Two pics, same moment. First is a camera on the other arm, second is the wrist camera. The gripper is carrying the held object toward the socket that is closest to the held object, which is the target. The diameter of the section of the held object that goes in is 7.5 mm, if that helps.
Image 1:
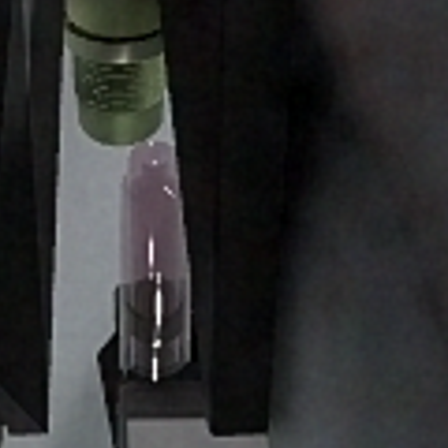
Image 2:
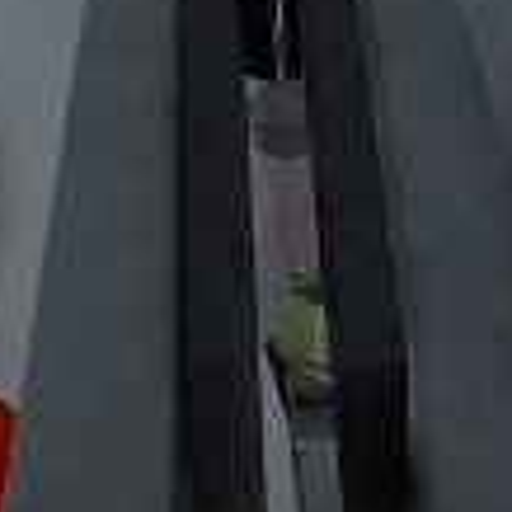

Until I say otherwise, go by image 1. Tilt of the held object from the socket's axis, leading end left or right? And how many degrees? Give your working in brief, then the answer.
Leading end at [154, 157]
20 mm back along its center line: [154, 301]
If it were straight, that would be at [155, 302]
The difference has a component of 0.4 px left
At about 8.97 px/mm, that's 0.4 / 8.97 = 0.0 mm
Its tail end leans asin(0.0 / 20) = 0° that way
Answer: 0°

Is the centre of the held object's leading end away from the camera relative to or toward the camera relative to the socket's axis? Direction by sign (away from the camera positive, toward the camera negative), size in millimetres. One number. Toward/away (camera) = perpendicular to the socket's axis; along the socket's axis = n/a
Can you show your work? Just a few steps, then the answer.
Image 1: leading end at [154, 157], socket at [121, 121]
Image 2: leading end at [298, 265], socket at [322, 276]
Let g be the gap along the axis, d the offset away from image 1's camera, and s the offset to the right in image 1
s ≈ 3.4 mm
In image 1 it looks 3.8 mm out along the axis: 0.8 g - 0.6 d + 0.01 s = 3.8
In image 2 it looks -2.4 mm across the axis (right is positive): -1.0 d + 0.08 s = -2.4
Solving: g = 6.7 mm, d = 2.7 mm
Answer: 2.7

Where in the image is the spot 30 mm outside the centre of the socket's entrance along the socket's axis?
[125, 343]

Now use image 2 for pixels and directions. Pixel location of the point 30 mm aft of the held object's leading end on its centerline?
[280, 46]

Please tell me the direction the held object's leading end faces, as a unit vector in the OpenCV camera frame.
[0.07, 0.69, 0.72]

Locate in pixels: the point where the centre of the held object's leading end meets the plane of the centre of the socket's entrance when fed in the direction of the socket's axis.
[300, 304]

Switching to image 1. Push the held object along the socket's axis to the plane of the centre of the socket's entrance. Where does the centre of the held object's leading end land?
[154, 104]
